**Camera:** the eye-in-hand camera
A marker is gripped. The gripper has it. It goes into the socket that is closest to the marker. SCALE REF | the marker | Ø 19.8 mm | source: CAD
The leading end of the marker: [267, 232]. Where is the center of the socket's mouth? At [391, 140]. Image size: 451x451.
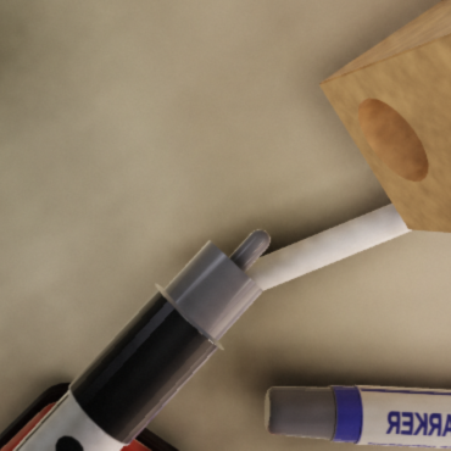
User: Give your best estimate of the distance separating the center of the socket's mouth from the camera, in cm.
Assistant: 16.3 cm
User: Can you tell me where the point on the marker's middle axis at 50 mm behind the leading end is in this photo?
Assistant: [102, 410]
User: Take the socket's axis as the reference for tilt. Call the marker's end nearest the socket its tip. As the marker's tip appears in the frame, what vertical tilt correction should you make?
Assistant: Tip tilted down
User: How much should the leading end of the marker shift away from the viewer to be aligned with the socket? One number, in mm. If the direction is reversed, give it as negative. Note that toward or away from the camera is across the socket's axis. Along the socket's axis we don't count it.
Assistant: -6.7
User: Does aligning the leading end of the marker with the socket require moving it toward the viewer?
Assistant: Yes
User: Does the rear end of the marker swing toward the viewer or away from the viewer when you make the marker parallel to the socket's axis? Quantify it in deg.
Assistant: Toward, 10°
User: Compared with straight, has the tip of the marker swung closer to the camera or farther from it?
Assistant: closer
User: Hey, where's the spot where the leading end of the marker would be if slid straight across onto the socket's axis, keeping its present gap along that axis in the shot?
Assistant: [272, 226]
